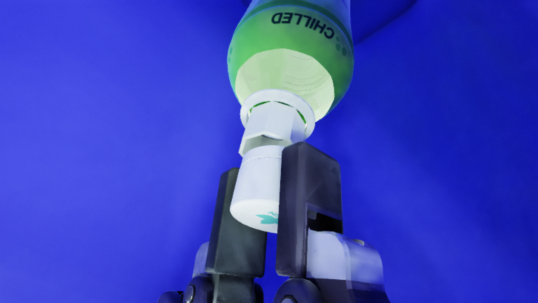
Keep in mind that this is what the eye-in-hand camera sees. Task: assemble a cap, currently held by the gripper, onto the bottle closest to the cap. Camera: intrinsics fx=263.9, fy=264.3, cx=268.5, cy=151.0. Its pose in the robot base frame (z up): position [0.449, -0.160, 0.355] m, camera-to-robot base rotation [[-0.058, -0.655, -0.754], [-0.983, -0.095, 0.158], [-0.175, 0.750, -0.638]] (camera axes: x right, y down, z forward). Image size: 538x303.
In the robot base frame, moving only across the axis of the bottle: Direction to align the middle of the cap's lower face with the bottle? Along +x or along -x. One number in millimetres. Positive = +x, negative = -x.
2.2
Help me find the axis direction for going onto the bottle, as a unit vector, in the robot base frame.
[0.00, 0.00, -1.00]
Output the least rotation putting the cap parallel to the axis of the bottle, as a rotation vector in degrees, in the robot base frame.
[0, 7, 0]
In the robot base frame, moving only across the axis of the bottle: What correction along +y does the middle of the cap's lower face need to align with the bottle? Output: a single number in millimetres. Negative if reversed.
5.3
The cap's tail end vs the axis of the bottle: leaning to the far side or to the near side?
Far side
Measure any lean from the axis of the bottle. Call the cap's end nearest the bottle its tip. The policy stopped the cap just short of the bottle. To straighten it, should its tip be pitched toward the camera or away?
Its tip should be pitched away from the camera.
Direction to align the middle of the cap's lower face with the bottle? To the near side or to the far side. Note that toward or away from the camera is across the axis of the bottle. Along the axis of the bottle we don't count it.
Near side
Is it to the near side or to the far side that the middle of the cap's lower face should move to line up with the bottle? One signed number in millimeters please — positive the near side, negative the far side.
1.3
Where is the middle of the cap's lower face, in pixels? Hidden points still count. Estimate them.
(281, 167)
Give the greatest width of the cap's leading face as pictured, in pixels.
79
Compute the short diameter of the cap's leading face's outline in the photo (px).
40
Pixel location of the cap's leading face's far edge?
(276, 184)
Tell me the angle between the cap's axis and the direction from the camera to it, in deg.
60
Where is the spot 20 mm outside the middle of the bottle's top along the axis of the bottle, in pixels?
(258, 199)
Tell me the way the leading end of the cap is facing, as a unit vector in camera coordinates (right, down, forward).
[0.17, -0.82, 0.54]
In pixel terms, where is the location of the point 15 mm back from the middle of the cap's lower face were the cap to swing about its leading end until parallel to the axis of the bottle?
(274, 202)
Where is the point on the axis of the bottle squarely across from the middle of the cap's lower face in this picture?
(267, 162)
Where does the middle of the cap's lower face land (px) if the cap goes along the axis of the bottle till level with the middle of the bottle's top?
(282, 159)
